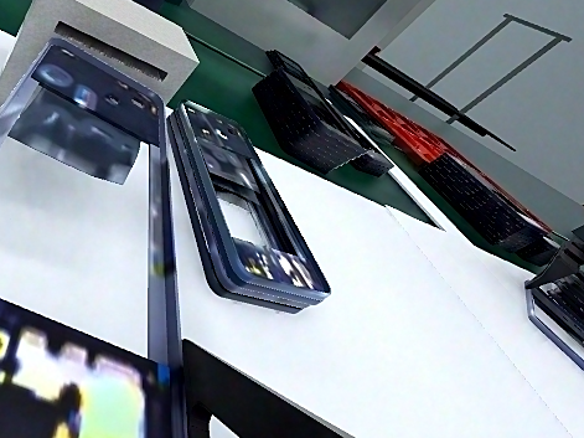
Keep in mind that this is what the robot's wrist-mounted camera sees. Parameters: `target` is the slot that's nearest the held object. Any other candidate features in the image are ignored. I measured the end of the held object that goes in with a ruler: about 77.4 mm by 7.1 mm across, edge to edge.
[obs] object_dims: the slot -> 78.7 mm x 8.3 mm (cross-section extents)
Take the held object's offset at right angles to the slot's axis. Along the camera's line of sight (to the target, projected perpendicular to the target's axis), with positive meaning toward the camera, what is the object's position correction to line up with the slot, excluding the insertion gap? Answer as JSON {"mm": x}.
{"mm": 4}

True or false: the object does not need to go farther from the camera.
True

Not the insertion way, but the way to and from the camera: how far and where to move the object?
4 mm closer to the camera

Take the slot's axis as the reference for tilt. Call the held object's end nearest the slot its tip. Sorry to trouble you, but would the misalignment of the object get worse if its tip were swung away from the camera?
Yes

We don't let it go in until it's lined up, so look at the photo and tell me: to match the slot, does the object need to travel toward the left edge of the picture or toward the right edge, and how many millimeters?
Toward the right edge, 4 mm

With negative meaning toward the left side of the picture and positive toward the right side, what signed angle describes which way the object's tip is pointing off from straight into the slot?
+8°

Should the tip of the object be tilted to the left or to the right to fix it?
The tip should be tilted to the left.
